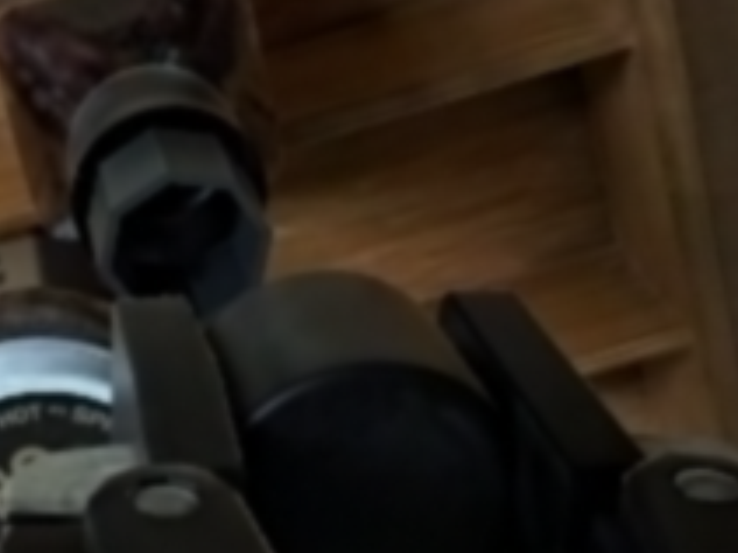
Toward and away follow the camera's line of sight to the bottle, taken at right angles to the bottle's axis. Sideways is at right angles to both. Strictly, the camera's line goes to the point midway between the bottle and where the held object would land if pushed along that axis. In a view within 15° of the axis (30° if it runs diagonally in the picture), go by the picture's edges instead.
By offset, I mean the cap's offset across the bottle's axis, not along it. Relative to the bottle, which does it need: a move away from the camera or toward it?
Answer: away
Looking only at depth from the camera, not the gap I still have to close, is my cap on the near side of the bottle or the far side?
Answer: It's on the near side.
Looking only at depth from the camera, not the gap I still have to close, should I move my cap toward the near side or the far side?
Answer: Toward the far side.
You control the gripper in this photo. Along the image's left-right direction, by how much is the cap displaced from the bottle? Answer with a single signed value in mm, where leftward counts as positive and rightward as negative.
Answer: -7.8 mm
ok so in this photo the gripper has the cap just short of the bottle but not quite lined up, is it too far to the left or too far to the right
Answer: too far to the right
